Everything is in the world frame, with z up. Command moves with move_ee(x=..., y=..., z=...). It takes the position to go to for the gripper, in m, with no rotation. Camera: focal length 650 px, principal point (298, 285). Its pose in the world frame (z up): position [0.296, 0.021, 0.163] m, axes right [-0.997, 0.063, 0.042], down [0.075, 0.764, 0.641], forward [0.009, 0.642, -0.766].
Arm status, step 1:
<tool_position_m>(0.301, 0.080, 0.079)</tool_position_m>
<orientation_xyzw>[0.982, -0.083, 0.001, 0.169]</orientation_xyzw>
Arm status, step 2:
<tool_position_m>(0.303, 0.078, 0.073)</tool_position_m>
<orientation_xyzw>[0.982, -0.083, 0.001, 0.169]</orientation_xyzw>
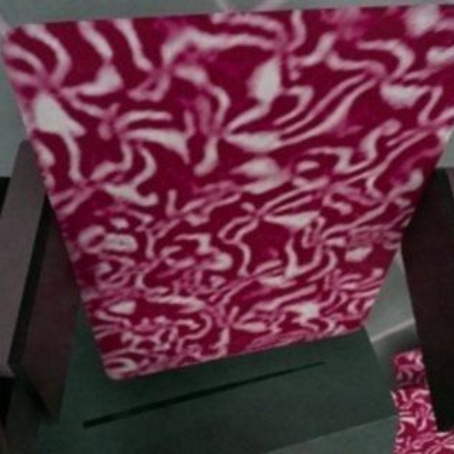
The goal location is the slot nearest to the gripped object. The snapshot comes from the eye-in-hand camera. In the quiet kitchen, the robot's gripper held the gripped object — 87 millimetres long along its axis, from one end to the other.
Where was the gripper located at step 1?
(0.301, 0.080, 0.079)

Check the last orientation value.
[0.982, -0.083, 0.001, 0.169]

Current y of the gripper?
0.078 m

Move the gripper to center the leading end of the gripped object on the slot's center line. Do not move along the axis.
move_ee(x=0.313, y=0.079, z=0.076)
